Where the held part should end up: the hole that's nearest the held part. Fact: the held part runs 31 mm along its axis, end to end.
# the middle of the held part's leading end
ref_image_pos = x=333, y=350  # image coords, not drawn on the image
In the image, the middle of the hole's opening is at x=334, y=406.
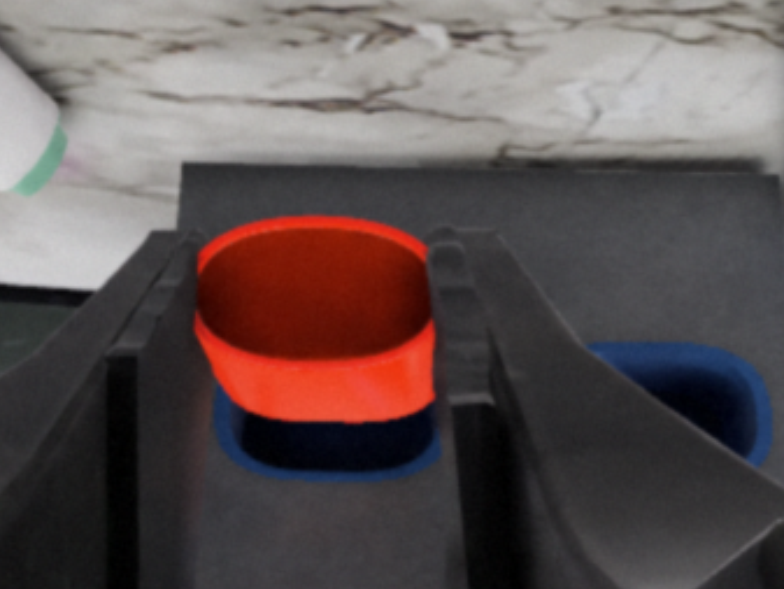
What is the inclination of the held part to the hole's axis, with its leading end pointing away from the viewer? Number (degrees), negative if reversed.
7
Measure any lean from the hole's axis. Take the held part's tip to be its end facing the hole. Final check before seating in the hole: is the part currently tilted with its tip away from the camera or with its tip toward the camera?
It is tilted with its tip 7° away from the camera.
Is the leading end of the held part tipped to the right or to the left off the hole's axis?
Right
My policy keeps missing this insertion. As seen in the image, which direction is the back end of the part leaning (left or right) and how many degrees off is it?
Left, 2 degrees
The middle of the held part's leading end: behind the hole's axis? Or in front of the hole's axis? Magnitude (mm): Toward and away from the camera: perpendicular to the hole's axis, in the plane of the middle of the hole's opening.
In front, 0.2 mm
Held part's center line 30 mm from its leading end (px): x=315, y=293
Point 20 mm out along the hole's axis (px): x=329, y=361
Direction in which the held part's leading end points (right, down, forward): [0.00, 0.30, 0.96]
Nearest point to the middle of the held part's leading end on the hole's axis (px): x=328, y=349
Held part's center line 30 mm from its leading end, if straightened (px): x=324, y=255
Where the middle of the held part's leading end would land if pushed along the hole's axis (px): x=337, y=407
